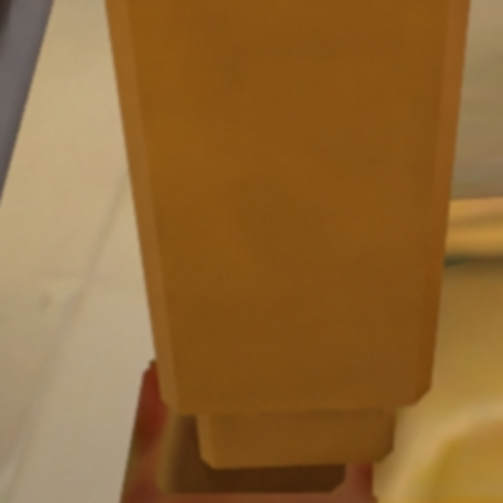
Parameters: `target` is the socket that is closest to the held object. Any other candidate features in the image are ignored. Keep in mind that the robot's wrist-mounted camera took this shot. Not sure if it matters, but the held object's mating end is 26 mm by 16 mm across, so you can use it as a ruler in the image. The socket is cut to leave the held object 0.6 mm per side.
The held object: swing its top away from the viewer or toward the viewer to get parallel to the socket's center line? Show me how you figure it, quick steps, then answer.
Leading end at [295, 410]
50 mm back along its center line: [291, 186]
If it were straight, that would be at [217, 189]
The difference has a component of 20.5 px toward the viewer
At about 6.77 px/mm, that's 20.5 / 6.77 = 3.0 mm
Its top leans asin(3.0 / 50) = 3° that way, so its leading end points away from the viewer
Final answer: away
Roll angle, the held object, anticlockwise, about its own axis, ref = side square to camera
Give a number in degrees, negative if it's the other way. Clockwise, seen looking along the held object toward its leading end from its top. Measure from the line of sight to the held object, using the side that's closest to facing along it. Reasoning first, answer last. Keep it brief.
Across its leading end, its midline runs from [201, 414] to [389, 407]
Square to the camera, that would run from [201, 413] to [389, 408]
So it's rolled about 1° anticlockwise
Final answer: 1
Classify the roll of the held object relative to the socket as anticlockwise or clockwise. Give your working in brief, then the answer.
Across its leading end, its midline runs from [201, 414] to [389, 407]
Matched to the socket, that would run from [202, 404] to [389, 417]
So it's rolled about 7° anticlockwise
Final answer: anticlockwise
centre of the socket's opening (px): [253, 436]
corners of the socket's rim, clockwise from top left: [169, 382], [352, 379], [345, 494], [151, 495]
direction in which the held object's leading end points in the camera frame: [0.00, 0.73, 0.68]
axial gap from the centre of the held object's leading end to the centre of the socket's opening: 5.0 mm
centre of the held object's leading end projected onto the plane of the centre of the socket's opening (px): [302, 429]
